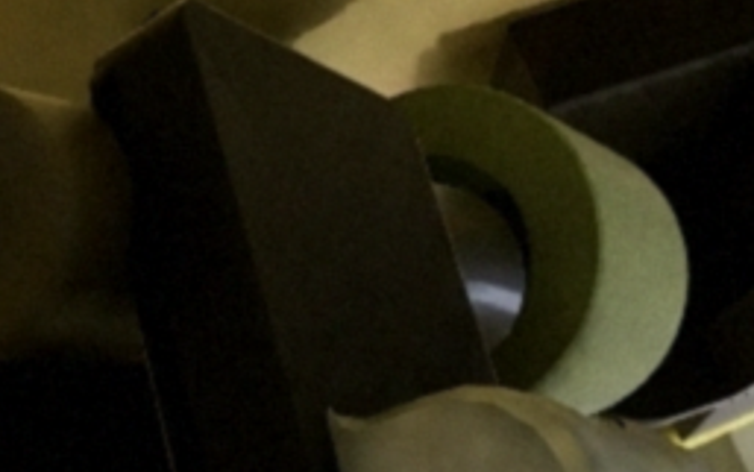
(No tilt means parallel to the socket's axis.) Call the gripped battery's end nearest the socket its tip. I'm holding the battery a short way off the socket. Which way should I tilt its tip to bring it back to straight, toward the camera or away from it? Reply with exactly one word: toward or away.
away
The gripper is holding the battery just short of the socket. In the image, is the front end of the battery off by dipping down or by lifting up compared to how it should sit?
up
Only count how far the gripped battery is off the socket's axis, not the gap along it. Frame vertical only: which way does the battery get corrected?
Toward the top
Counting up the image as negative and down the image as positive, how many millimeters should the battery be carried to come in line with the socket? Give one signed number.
-1.7 mm
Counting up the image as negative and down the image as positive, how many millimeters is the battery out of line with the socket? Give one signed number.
+1.7 mm
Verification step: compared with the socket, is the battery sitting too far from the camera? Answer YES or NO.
NO
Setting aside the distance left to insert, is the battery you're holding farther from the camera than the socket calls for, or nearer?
Nearer
